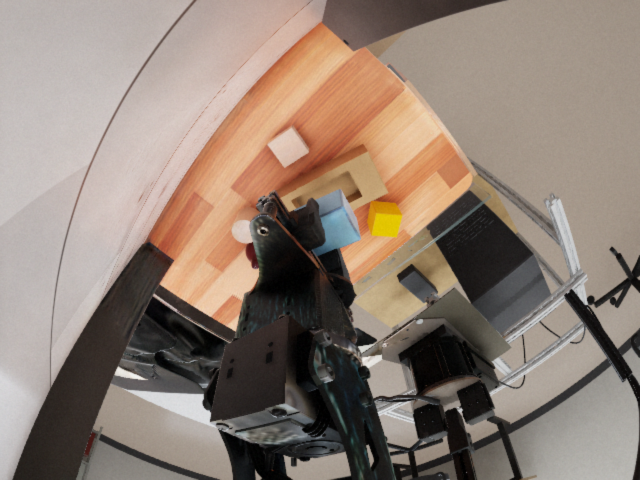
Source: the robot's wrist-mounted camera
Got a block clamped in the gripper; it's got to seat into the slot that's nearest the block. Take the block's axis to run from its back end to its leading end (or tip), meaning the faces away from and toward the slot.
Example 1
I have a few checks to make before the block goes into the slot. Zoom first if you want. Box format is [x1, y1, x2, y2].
[230, 110, 410, 290]
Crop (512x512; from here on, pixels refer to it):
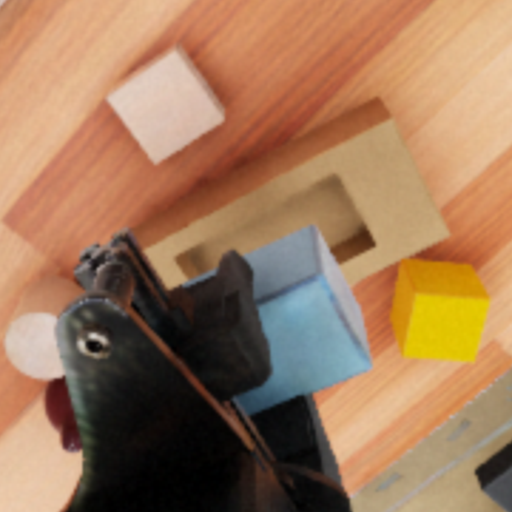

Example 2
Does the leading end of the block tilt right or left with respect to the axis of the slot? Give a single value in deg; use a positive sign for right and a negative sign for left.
2

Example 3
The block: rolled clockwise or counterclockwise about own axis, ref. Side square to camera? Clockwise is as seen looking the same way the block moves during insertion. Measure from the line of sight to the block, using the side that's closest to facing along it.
counterclockwise

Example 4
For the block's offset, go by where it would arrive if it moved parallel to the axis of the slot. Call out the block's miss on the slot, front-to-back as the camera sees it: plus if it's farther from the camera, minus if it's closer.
-16.9 mm

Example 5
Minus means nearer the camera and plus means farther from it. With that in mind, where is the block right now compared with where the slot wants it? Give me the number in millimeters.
-16.9 mm

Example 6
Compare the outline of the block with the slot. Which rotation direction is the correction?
Counterclockwise
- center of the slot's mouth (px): (275, 251)
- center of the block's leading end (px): (232, 313)
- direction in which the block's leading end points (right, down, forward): [0.00, -0.55, 0.84]
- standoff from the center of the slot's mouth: 74.0 mm
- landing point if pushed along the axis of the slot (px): (232, 208)
